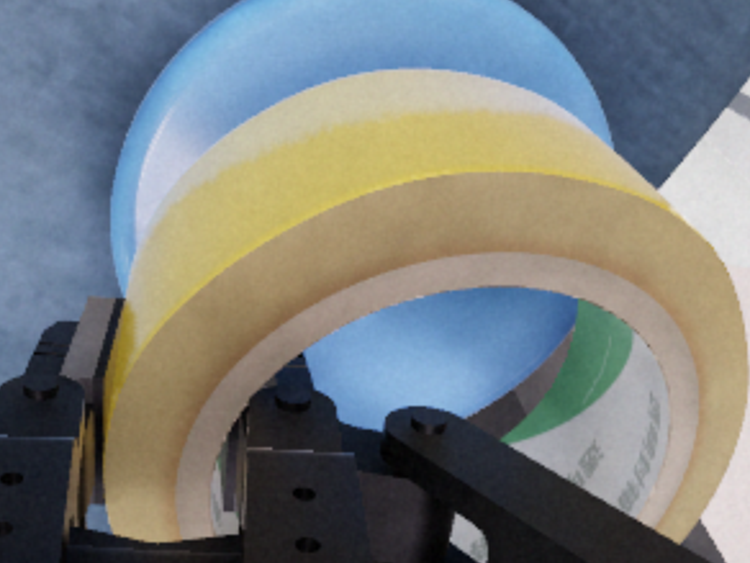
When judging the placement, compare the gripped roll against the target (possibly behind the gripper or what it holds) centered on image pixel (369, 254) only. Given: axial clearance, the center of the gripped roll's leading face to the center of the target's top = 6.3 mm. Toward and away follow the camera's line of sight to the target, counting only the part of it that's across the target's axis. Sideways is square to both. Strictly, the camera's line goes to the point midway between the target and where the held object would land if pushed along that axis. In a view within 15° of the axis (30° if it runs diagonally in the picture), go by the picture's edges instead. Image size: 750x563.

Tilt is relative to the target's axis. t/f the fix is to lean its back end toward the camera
true
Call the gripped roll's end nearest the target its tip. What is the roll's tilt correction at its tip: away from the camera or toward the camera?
The tip needs 3° away from the camera.
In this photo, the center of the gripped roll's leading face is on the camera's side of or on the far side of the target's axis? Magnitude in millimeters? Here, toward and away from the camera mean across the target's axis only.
Far side, 14.7 mm
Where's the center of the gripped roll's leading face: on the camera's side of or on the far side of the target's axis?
Far side
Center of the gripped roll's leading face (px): [397, 328]
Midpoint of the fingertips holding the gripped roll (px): [170, 364]
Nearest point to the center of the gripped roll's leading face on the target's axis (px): [374, 268]
